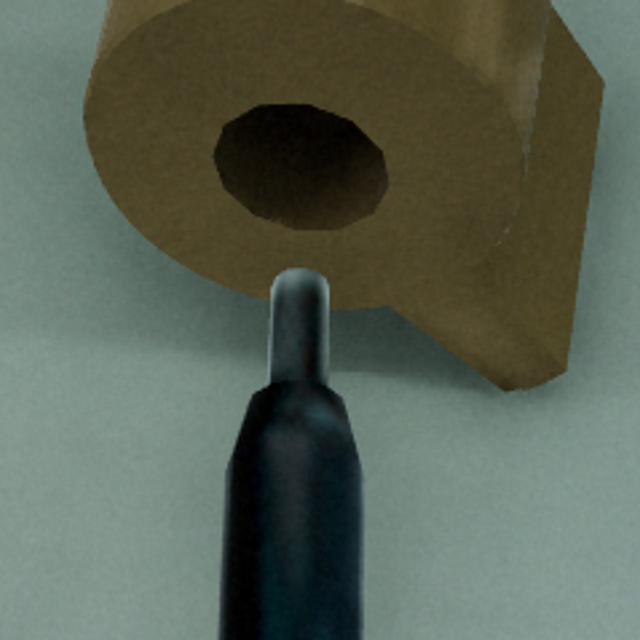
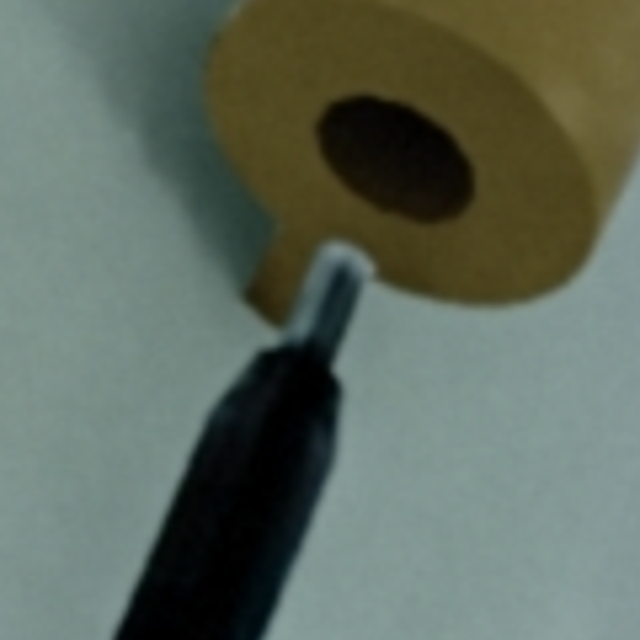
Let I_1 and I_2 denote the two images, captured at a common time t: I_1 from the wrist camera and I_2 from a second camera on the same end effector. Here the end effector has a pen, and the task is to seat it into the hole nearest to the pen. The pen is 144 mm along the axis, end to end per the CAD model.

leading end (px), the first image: [300, 287]
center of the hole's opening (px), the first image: [301, 170]
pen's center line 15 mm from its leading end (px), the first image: [295, 450]
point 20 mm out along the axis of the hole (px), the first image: [259, 384]
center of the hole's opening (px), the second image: [395, 161]
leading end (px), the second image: [344, 259]
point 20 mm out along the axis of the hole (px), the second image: [291, 331]
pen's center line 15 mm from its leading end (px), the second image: [282, 412]
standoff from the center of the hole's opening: 10.4 mm
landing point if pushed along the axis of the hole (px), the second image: [395, 175]
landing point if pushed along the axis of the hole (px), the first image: [320, 179]
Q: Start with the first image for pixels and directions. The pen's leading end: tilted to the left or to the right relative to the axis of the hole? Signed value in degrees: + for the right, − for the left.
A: -7
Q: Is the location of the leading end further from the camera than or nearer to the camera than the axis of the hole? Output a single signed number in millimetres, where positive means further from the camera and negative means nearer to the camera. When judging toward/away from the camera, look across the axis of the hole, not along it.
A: 0.5
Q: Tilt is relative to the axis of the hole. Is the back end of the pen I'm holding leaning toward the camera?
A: Yes.
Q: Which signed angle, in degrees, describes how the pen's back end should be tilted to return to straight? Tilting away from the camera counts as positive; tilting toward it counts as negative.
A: +4°
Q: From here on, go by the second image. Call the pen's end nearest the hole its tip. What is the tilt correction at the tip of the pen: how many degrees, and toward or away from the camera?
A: 4° away from the camera
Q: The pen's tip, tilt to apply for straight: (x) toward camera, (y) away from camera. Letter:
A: y
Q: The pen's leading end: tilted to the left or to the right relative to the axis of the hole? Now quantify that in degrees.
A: left, 8°
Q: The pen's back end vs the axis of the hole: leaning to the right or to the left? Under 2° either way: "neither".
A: right
